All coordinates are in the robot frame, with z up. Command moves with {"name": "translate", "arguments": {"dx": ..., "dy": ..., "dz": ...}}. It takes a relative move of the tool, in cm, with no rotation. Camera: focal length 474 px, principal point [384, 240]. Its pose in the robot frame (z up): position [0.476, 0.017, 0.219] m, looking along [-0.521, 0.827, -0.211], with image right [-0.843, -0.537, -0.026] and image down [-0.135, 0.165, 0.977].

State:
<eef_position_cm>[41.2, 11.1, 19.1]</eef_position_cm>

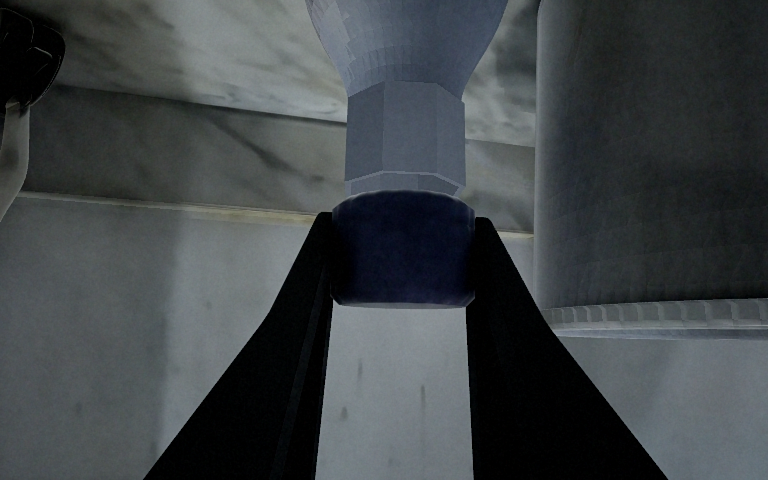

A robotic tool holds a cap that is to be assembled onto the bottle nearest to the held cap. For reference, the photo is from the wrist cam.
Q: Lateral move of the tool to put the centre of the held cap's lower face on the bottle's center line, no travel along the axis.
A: {"name": "translate", "arguments": {"dx": 0.2, "dy": -0.3, "dz": 0.0}}

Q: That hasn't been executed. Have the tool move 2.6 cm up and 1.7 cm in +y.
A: {"name": "translate", "arguments": {"dx": 0.0, "dy": 1.7, "dz": 2.6}}
